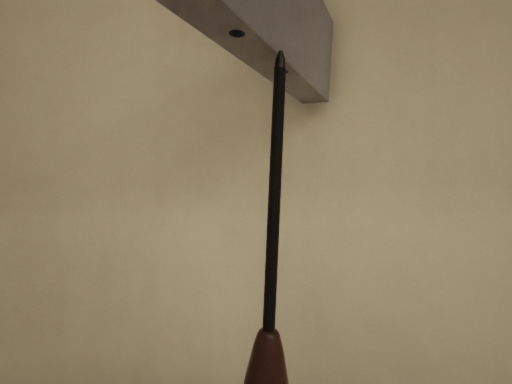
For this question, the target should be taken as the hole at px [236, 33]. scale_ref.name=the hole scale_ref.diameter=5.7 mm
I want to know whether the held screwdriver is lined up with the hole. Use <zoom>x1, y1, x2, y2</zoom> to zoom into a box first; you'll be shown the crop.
<zoom>210, 0, 350, 140</zoom>
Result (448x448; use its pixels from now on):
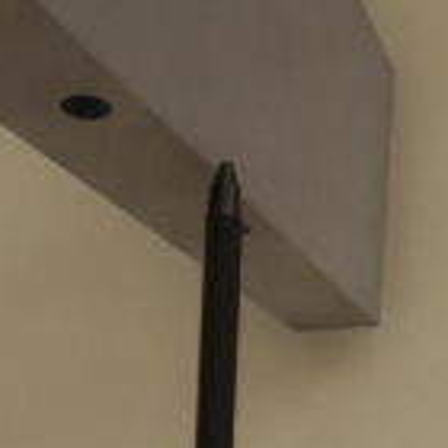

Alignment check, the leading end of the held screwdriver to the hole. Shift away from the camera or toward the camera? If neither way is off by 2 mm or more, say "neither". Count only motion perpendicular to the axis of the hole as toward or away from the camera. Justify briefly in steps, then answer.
Leading end at (226,163), hole at (86,107)
Gap along the axis ≈ 1.0 mm
Pushed straight in, it lands at (227,155)
Its miss has a component of 40.1 px away from the camera
Scale that way ≈ 3.91 px/mm
Offset = 40.1 / 3.91 = 10.3 mm
So: toward

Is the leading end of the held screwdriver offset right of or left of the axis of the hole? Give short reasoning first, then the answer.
Leading end at (226,163), hole at (86,107)
Gap along the axis ≈ 1.0 mm
Pushed straight in, it lands at (227,155)
Its miss has a component of 142.5 px right
Scale that way ≈ 8.91 px/mm
Offset = 142.5 / 8.91 = 16.0 mm
So: right

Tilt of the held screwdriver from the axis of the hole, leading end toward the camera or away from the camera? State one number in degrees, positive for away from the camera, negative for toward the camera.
5
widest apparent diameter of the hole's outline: 53 px
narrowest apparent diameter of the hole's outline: 24 px
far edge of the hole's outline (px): (87,119)
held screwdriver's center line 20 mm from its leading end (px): (218,332)
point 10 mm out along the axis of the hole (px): (82,203)
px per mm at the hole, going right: 9.4
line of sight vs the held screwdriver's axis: 64°
